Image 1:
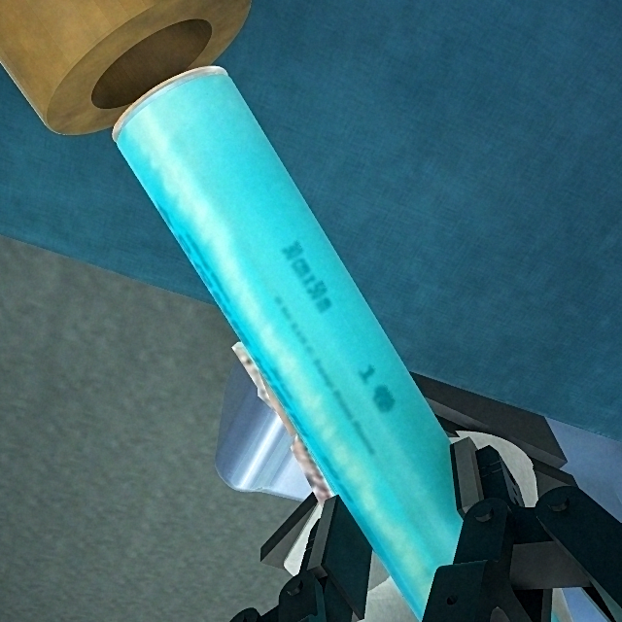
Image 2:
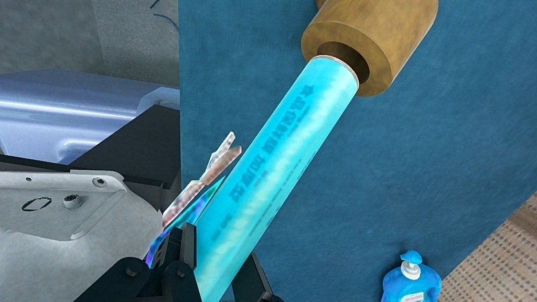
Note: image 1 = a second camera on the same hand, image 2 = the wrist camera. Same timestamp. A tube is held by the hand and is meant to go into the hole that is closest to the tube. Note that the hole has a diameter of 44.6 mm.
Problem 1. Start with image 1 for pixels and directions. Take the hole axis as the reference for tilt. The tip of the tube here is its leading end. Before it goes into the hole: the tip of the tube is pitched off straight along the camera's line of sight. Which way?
Away from the lens

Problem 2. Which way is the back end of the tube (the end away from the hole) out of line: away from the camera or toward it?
Toward it
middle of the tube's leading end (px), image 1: (168, 103)
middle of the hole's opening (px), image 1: (153, 66)
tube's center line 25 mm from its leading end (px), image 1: (211, 172)
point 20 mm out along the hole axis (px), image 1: (190, 121)
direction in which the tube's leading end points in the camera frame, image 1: [-0.52, -0.85, -0.10]
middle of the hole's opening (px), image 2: (341, 65)
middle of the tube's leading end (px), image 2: (333, 75)
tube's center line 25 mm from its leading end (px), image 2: (315, 102)
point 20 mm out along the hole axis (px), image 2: (326, 86)
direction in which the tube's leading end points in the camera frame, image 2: [0.57, -0.82, 0.11]
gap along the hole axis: 12.2 mm
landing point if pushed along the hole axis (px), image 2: (342, 63)
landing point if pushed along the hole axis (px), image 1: (145, 69)
